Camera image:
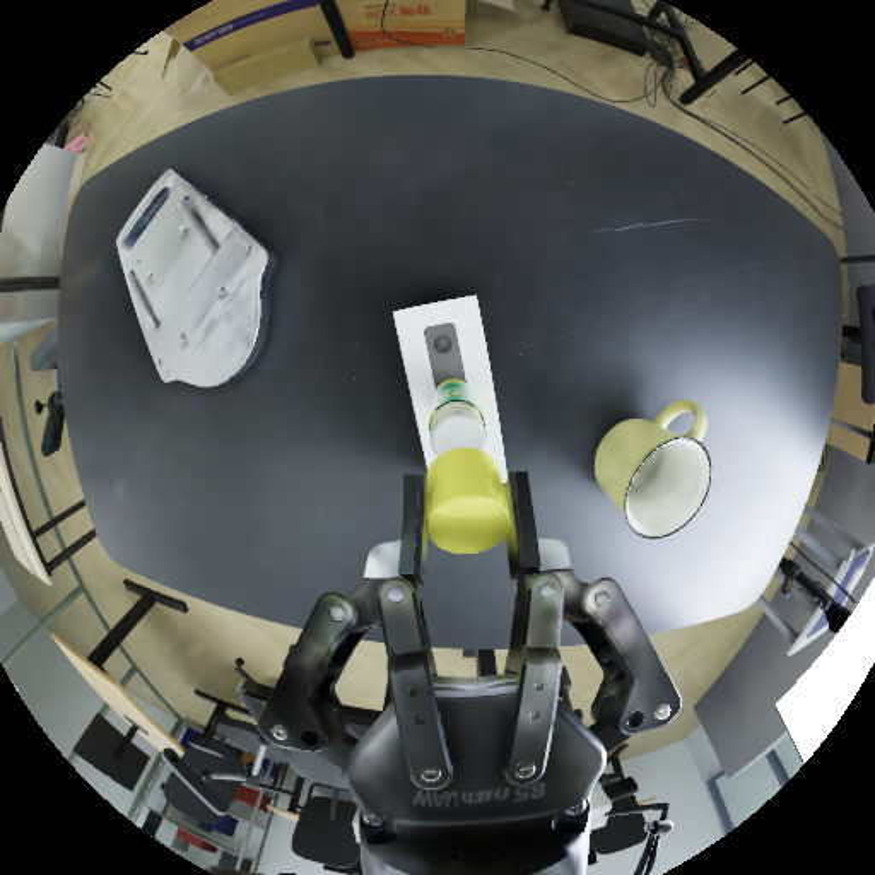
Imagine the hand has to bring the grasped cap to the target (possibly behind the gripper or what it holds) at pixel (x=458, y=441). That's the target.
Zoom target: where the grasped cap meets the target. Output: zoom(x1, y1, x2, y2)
zoom(370, 380, 560, 570)
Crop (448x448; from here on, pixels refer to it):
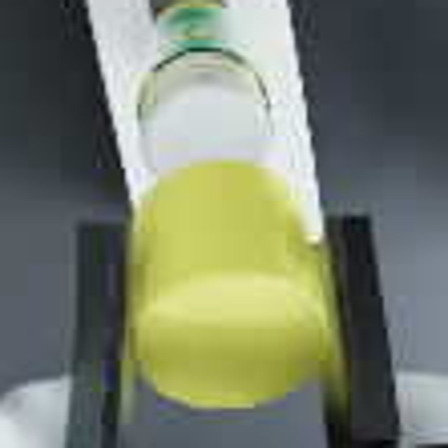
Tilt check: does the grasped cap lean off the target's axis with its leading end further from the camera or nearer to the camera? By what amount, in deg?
Nearer, 14 degrees
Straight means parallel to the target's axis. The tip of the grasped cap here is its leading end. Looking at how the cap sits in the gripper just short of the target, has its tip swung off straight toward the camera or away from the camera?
Its tip has swung 14° toward the camera.
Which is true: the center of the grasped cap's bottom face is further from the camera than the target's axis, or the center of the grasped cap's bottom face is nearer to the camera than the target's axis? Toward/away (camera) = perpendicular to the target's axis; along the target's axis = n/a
Further
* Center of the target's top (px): [207, 145]
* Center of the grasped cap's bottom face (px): [218, 230]
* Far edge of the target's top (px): [213, 204]
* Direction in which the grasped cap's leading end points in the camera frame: [0.00, -0.52, 0.85]
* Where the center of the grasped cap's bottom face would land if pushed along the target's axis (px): [214, 192]
